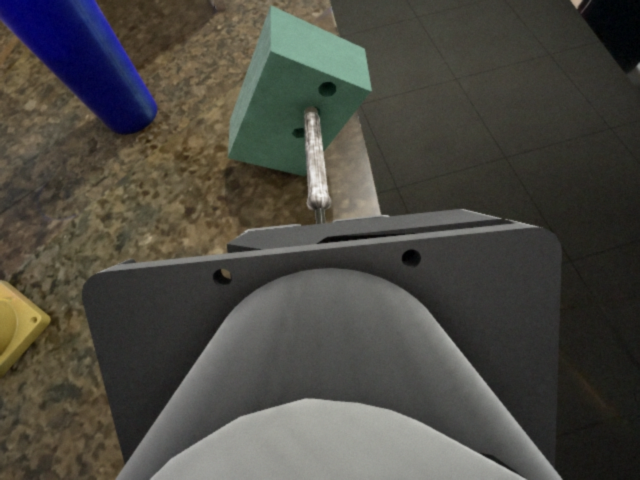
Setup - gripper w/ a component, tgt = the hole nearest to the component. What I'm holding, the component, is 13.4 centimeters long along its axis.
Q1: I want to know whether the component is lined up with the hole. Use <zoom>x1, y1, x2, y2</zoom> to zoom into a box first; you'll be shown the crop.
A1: <zoom>260, 80, 360, 180</zoom>
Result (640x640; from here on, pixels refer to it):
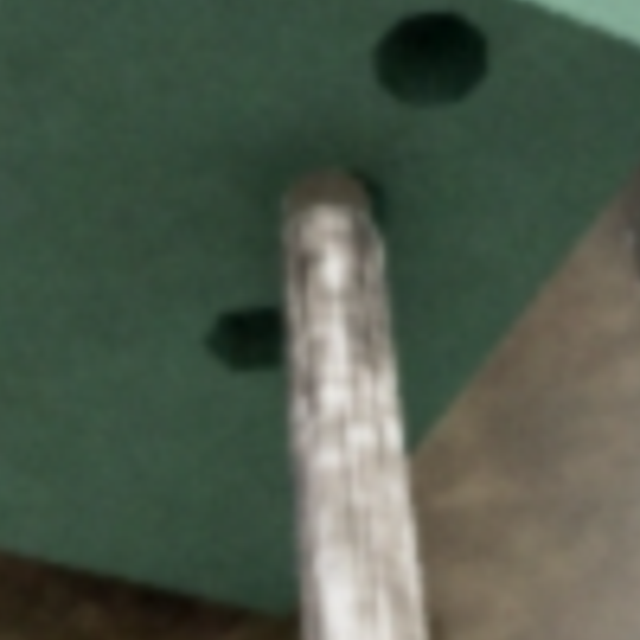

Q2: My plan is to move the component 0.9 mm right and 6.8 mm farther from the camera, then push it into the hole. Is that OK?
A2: Yes. It's already straight, so go ahead.
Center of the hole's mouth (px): (335, 211)
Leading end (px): (325, 193)
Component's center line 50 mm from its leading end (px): (363, 611)
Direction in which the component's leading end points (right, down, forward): [-0.08, -0.91, 0.40]
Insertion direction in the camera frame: [-0.06, -0.92, 0.40]
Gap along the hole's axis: 4.3 mm
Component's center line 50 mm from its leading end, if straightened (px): (353, 612)
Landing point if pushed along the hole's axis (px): (322, 161)
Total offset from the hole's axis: 6.9 mm
